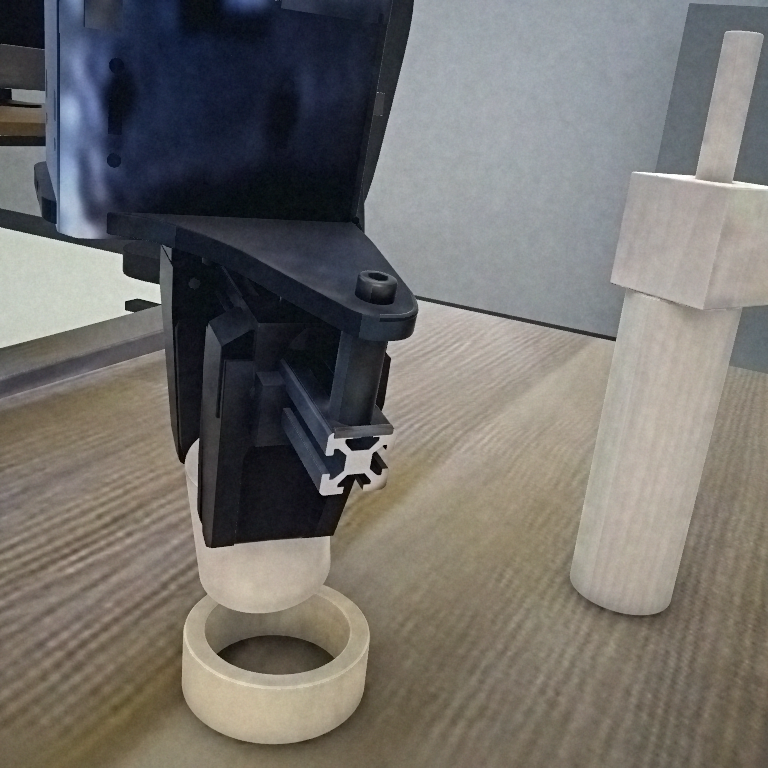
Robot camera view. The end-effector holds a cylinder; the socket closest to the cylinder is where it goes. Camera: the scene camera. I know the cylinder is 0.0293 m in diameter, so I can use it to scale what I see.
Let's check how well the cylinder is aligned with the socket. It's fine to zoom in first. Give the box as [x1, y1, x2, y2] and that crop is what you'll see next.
[100, 450, 390, 740]
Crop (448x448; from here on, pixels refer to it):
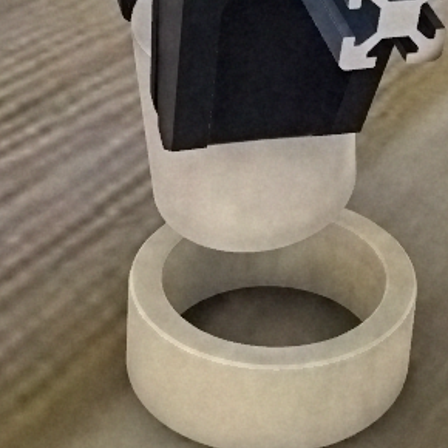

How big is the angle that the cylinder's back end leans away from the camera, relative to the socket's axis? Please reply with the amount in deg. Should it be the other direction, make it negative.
-12

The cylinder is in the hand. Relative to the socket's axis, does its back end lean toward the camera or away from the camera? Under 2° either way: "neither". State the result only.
Toward

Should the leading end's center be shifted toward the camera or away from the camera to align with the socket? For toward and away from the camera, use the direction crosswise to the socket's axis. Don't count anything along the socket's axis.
Toward

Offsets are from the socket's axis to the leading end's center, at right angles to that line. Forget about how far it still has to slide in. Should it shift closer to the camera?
Yes

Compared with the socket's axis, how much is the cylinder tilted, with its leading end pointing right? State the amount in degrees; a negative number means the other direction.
6

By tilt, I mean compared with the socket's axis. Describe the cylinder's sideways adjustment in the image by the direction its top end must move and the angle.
Right, 6°
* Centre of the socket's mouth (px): [275, 270]
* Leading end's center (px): [255, 177]
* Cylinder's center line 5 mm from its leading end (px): [253, 151]
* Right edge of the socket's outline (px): [387, 274]
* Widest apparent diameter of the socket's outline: 225 px
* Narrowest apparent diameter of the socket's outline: 135 px
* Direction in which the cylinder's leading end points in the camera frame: [-0.01, 0.85, 0.52]
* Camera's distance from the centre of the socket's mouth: 19.7 cm
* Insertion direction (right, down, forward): [-0.10, 0.94, 0.32]

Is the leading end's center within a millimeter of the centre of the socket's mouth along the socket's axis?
No
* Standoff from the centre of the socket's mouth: 13.2 mm
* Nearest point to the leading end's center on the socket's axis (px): [281, 192]
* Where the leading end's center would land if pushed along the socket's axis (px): [250, 254]
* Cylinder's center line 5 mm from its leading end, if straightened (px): [257, 147]
